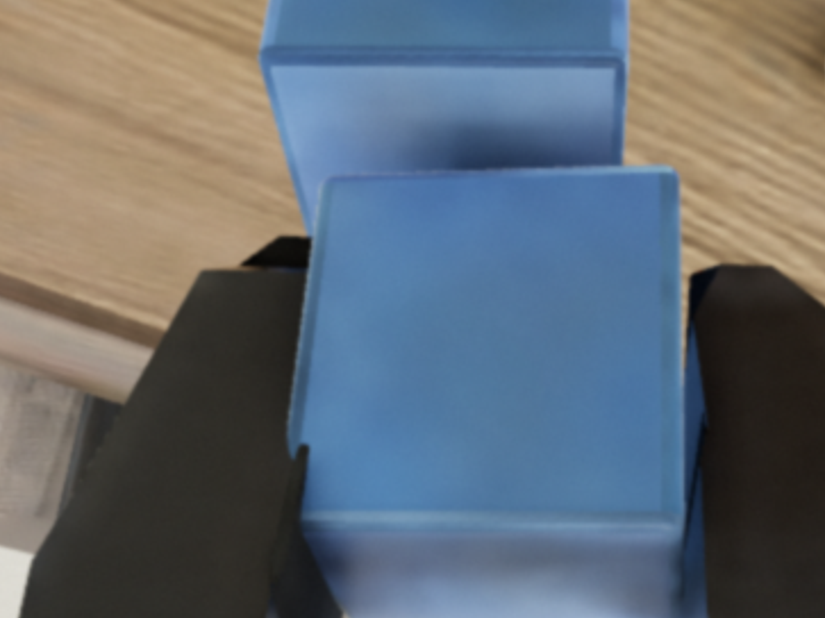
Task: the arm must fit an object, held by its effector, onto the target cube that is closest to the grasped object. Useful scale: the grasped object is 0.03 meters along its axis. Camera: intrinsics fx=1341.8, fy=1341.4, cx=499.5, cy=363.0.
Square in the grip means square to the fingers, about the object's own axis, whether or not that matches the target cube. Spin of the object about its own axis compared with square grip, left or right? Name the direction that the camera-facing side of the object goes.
left
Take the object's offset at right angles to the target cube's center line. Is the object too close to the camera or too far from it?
Too far
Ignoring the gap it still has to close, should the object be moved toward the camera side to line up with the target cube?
Yes
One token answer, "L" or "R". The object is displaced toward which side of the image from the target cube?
R
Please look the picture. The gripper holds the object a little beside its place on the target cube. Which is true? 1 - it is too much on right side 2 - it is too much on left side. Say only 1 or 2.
1
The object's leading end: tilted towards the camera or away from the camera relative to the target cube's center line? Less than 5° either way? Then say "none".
none
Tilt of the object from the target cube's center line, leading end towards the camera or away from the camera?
towards
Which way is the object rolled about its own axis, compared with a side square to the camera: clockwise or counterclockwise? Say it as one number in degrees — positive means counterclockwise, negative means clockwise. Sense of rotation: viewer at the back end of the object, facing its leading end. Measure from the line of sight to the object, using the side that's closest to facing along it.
8
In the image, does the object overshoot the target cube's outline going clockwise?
No.
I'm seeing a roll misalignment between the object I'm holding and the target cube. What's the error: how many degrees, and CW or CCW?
5° CCW
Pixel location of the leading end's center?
[515, 260]
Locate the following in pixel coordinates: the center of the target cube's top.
[452, 170]
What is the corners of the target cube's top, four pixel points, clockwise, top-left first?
[251, 55], [631, 57], [618, 265], [309, 260]
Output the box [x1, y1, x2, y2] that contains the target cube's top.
[251, 55, 631, 265]
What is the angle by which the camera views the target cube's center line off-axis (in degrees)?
51°
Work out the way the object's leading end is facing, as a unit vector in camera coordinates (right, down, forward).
[0.05, -0.89, 0.45]
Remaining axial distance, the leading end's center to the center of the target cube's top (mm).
5.4 mm
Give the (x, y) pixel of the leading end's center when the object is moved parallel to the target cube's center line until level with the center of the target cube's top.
[517, 211]
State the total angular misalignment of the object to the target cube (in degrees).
4°
